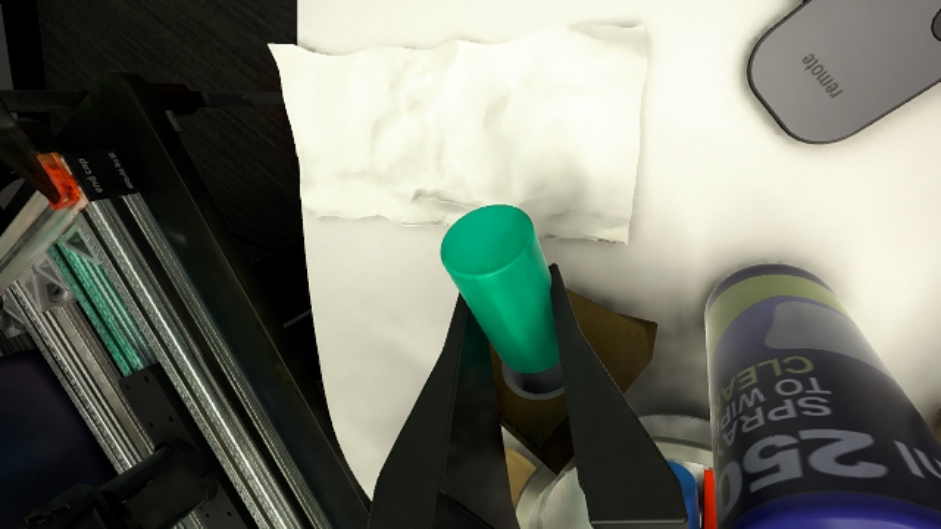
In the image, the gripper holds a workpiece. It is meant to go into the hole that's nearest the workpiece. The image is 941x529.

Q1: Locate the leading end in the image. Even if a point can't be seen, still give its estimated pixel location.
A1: [533, 339]
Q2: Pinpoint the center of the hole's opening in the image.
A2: [542, 360]
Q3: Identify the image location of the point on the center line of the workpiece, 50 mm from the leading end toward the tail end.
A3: [494, 258]
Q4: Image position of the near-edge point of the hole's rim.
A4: [557, 389]
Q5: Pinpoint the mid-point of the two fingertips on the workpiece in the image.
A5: [515, 281]
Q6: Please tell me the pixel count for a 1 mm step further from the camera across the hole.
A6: 2.0
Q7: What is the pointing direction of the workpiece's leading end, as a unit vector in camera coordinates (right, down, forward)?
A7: [0.34, 0.62, 0.70]
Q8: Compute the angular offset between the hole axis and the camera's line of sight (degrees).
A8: 35°
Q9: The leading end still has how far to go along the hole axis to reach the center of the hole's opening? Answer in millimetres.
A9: 14.6 mm
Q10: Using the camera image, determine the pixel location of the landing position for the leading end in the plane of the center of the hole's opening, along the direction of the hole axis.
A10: [543, 359]
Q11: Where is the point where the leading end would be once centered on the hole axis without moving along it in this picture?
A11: [532, 340]
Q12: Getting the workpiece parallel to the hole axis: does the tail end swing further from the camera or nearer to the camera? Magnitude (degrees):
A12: Further, 5°
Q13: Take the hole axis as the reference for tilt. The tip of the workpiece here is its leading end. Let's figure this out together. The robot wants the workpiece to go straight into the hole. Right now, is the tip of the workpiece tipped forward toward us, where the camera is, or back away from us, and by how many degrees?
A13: Back away from us, 5 degrees.
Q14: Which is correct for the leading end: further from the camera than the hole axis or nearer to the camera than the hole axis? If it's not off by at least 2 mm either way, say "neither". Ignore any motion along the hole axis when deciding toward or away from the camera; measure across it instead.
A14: neither
